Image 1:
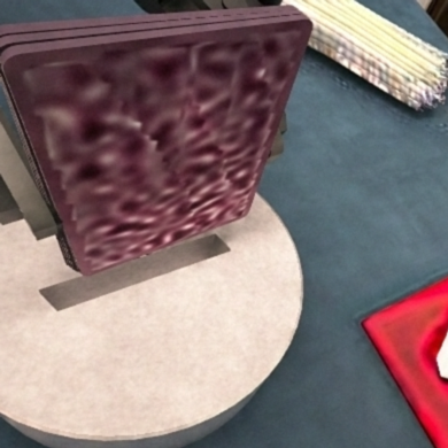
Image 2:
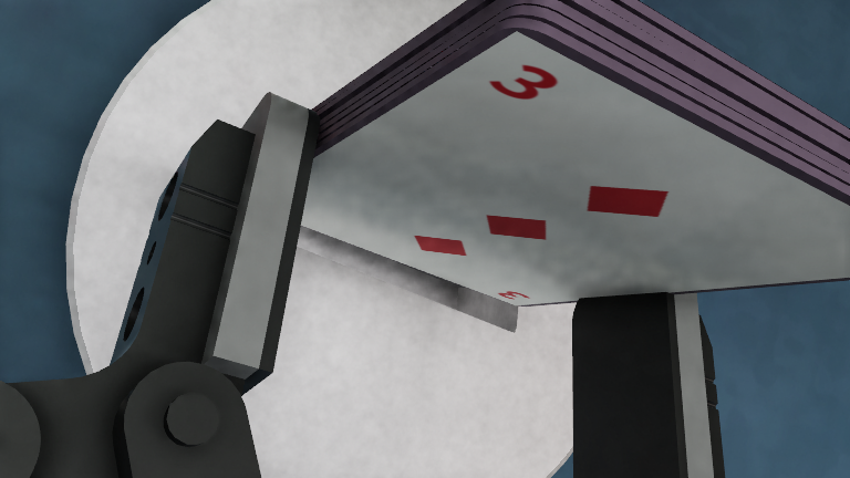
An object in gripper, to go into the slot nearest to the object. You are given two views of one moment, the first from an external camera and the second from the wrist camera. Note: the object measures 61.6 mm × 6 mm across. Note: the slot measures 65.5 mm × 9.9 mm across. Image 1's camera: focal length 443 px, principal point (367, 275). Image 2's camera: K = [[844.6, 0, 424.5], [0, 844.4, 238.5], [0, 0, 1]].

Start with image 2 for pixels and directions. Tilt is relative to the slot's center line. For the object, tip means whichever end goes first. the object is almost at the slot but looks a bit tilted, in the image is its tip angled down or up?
its tip is angled down.
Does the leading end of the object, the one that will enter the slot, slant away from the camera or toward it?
toward
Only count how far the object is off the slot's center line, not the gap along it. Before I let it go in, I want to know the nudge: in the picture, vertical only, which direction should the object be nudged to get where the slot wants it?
Down
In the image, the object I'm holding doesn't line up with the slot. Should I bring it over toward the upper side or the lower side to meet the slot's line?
lower
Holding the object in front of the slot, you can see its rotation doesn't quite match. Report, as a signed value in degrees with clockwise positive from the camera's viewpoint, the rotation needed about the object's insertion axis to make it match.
+2 degrees
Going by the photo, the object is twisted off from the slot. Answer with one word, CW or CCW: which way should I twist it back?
CW
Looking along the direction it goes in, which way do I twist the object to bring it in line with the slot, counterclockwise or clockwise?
Twist it 2° clockwise.
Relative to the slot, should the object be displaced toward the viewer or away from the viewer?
Away from the viewer
